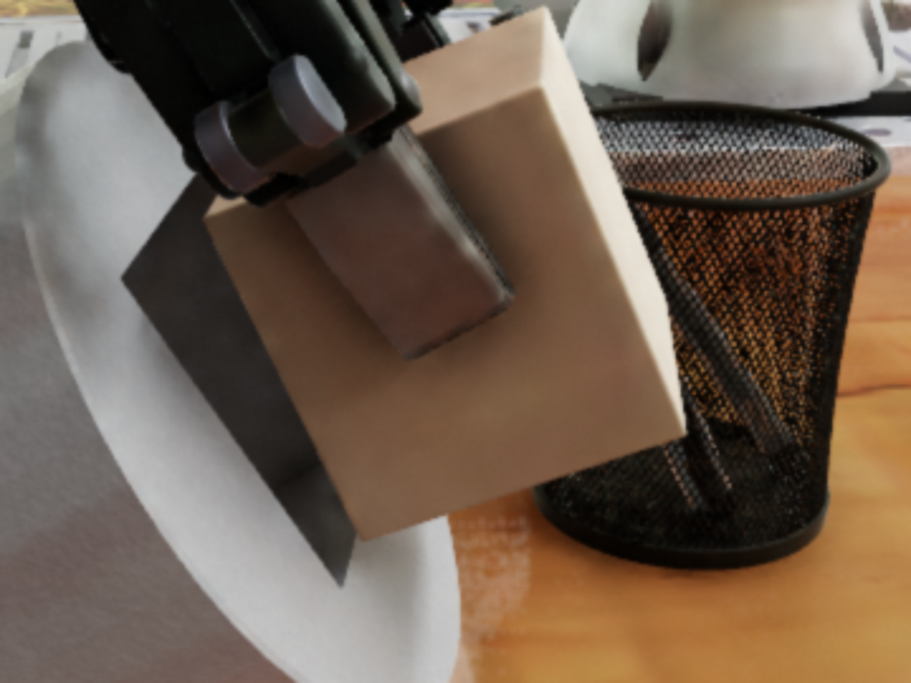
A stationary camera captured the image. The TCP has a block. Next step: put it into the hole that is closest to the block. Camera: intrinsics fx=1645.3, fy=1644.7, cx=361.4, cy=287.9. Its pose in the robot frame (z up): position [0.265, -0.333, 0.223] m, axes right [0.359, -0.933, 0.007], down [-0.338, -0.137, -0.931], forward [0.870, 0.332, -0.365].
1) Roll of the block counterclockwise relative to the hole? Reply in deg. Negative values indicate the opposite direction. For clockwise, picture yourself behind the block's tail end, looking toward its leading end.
0
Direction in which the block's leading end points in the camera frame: [-0.91, 0.34, 0.25]
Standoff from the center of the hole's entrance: 9.7 mm
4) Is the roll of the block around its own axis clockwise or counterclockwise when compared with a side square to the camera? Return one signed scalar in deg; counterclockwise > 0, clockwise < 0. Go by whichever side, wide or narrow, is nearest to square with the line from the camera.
18
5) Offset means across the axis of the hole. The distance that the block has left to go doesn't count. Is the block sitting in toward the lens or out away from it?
out
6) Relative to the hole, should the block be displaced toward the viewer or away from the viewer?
Toward the viewer
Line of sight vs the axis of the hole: 68 degrees
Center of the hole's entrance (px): (266, 364)
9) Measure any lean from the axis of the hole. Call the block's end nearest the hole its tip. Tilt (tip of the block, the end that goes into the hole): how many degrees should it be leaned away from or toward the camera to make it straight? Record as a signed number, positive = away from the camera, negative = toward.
3°
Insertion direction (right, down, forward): [-0.83, 0.46, 0.30]
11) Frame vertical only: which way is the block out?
Toward the top
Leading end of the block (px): (308, 319)
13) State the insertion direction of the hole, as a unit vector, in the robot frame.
[-0.20, 0.81, -0.55]
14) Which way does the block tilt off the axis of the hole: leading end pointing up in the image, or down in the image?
Up
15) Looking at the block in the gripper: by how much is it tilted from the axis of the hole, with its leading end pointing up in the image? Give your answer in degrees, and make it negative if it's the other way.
8
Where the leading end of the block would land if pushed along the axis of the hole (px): (265, 343)
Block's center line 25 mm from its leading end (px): (435, 272)
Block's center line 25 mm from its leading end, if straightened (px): (425, 254)
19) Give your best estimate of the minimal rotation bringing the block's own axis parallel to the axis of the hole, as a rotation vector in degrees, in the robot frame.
[-8, -2, -1]
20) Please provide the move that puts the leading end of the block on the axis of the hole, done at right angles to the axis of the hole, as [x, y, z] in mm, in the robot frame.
[-4.5, -2.3, -1.8]
